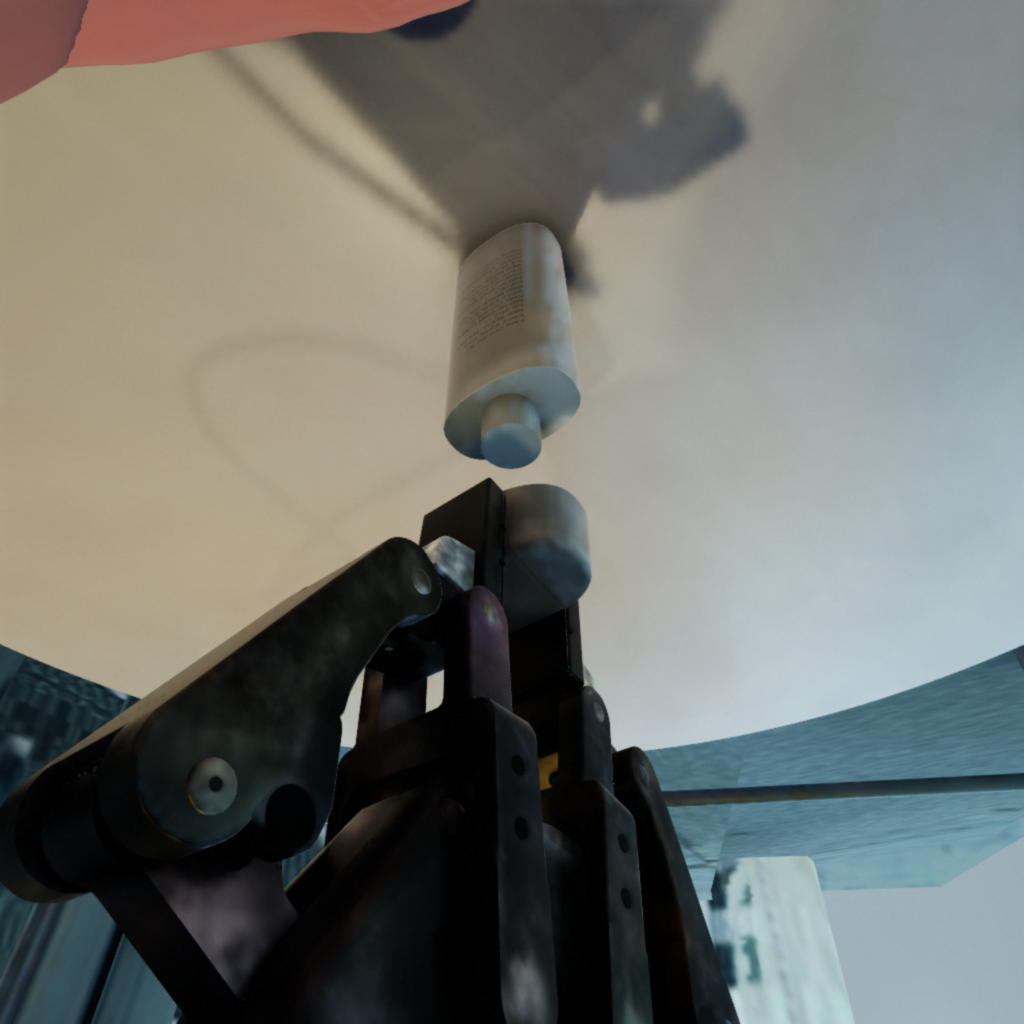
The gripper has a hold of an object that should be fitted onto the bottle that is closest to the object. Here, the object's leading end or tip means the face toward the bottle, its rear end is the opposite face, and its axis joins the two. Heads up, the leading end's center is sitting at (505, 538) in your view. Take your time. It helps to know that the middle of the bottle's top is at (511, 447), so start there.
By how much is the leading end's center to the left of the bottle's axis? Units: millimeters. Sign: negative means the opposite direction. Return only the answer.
2

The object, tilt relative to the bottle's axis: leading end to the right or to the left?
Right

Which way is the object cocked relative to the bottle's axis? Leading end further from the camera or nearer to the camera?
Further

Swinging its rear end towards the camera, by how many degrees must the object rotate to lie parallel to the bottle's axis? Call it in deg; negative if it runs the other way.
-8

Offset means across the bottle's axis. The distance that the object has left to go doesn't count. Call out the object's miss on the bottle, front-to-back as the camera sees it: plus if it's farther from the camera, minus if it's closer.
+2 mm
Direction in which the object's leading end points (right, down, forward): [0.04, -0.64, 0.77]
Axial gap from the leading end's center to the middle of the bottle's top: 33 mm
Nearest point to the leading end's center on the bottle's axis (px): (512, 533)
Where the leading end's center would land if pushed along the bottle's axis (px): (504, 451)
